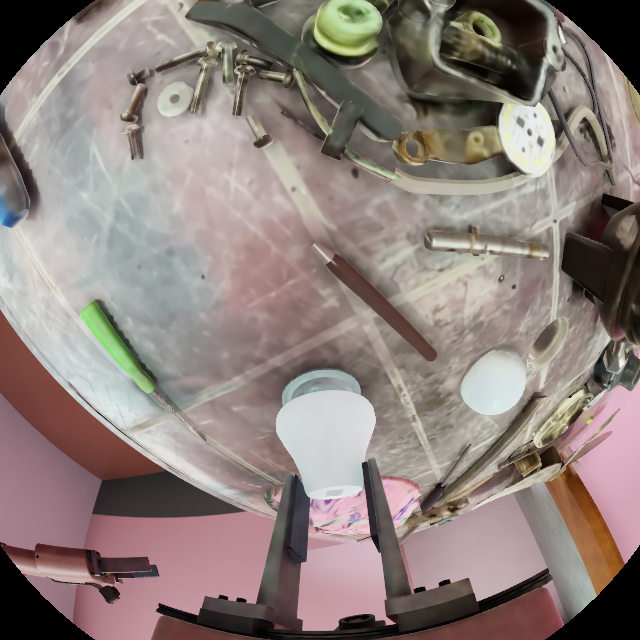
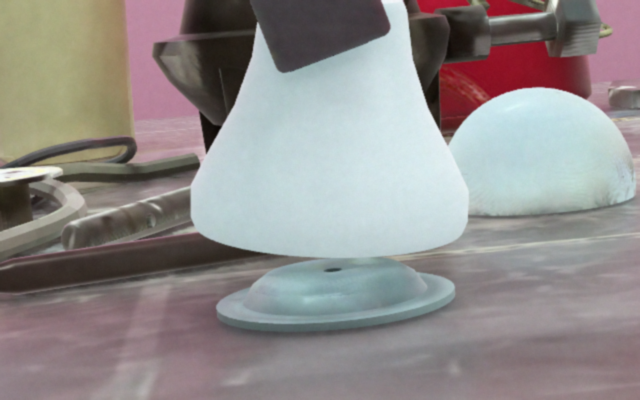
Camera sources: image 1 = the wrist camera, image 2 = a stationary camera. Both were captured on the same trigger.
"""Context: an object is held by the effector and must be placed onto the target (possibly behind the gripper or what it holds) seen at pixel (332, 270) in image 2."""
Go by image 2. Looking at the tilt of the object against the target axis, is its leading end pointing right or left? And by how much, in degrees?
6 degrees left
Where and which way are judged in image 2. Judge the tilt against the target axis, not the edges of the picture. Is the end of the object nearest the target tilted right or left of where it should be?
left
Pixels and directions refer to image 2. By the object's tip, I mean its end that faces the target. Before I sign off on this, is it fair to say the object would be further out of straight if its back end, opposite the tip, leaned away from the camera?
No
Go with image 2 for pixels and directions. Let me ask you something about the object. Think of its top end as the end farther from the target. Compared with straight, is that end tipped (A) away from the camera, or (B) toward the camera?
B
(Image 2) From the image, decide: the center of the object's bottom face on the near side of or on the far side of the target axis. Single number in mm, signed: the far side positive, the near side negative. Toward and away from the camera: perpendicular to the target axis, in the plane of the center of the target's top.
0.0
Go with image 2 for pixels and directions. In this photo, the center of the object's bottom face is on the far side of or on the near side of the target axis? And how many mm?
0.0 mm
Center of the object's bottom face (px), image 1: (325, 417)
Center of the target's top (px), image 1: (322, 405)
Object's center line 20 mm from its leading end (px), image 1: (329, 447)
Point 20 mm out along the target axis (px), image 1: (327, 431)
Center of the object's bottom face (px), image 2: (328, 224)
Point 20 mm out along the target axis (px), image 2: (324, 176)
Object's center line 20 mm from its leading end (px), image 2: (330, 130)
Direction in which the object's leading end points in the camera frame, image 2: [-0.02, 0.98, 0.21]
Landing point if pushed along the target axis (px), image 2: (333, 270)
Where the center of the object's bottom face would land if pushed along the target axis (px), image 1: (323, 405)
